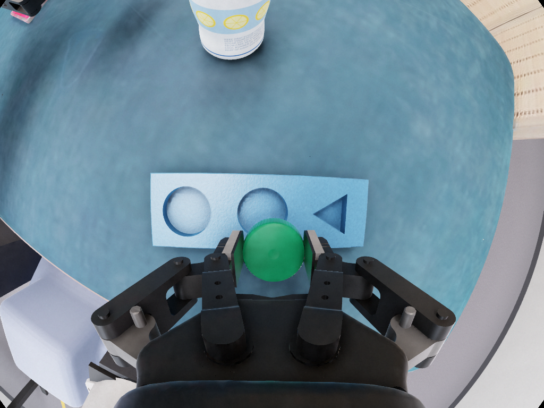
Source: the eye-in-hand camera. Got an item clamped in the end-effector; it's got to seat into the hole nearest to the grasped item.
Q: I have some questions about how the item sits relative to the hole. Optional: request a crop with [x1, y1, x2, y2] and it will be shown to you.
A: [200, 180, 350, 330]
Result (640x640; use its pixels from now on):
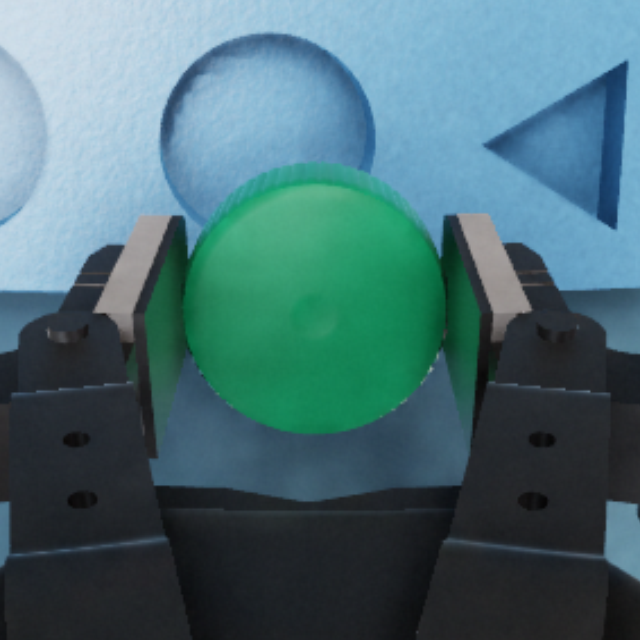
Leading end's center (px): (314, 284)
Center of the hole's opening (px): (268, 142)
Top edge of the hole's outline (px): (267, 32)
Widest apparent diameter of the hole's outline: 217 px
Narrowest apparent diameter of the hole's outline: 213 px
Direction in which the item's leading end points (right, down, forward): [0.01, -0.09, 1.00]
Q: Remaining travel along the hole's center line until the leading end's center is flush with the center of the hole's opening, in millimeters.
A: Hard to tell from nearly end-on: about 16 to 36 mm. A side view would help.
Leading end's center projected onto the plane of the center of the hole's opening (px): (293, 238)
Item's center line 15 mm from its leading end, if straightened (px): (327, 312)
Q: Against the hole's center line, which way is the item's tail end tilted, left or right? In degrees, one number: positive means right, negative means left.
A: -7.5
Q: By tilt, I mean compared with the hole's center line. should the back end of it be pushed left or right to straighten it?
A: right
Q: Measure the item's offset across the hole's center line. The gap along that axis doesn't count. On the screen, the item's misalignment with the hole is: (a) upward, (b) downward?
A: (b) downward
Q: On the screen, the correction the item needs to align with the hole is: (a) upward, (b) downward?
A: (a) upward
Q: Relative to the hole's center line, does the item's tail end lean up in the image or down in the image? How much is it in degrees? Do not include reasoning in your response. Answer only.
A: Up, 0.7 degrees
